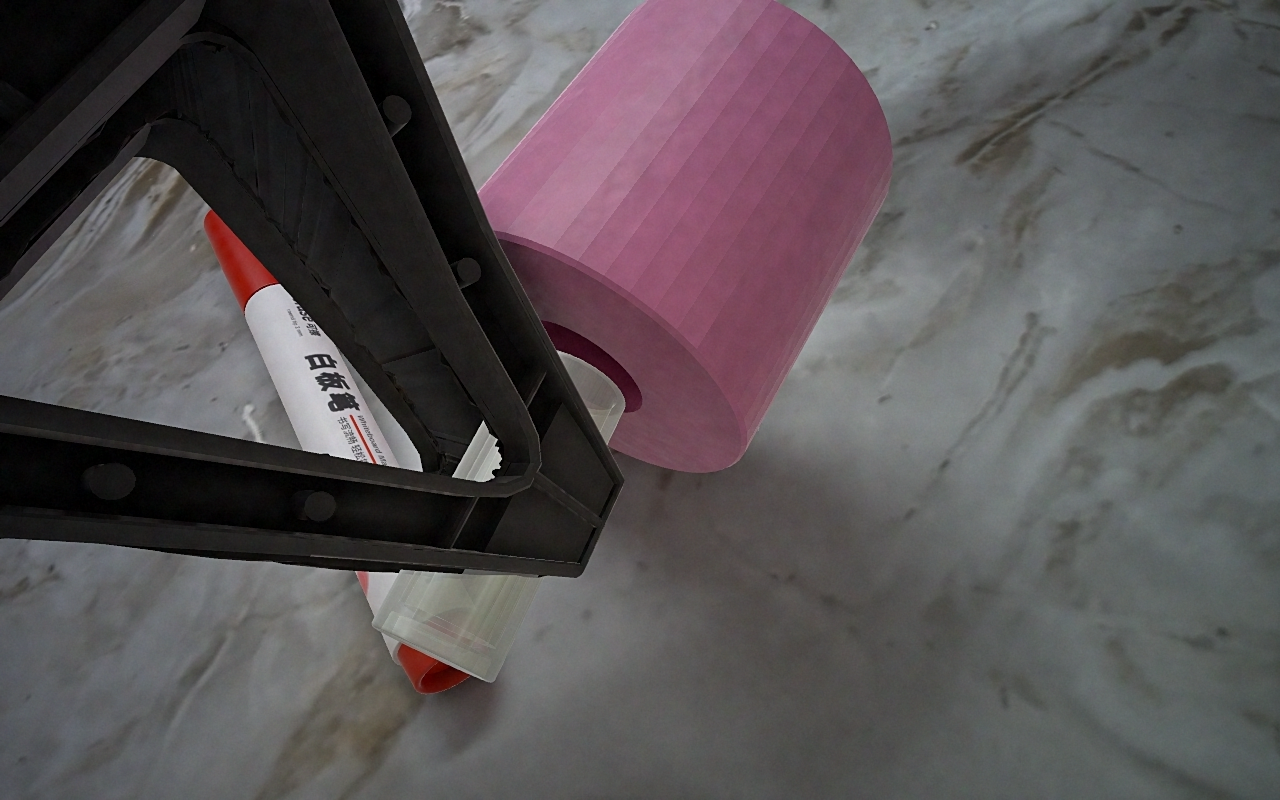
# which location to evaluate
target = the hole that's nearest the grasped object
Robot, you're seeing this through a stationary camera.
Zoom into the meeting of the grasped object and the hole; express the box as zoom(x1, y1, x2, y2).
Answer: zoom(310, 280, 810, 780)
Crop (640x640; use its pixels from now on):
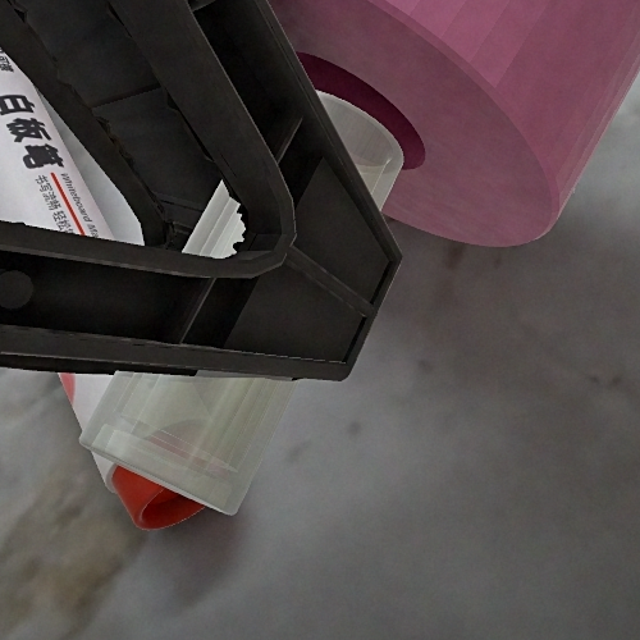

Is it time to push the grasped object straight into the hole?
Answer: Not yet. Swing the grasped object's tail end 6° to the left and 3° away from the viewer, pivoting on its leading end. Then guide it straight in.
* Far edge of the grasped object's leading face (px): [320, 154]
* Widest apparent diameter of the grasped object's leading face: 150 px
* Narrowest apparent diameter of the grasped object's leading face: 60 px
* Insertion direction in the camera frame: [0.50, -0.78, 0.37]
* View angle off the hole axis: 69°
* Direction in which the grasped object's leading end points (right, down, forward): [0.39, -0.82, 0.41]
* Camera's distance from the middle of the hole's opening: 9.9 cm
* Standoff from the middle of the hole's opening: 2.3 mm
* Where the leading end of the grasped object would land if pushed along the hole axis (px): [347, 113]
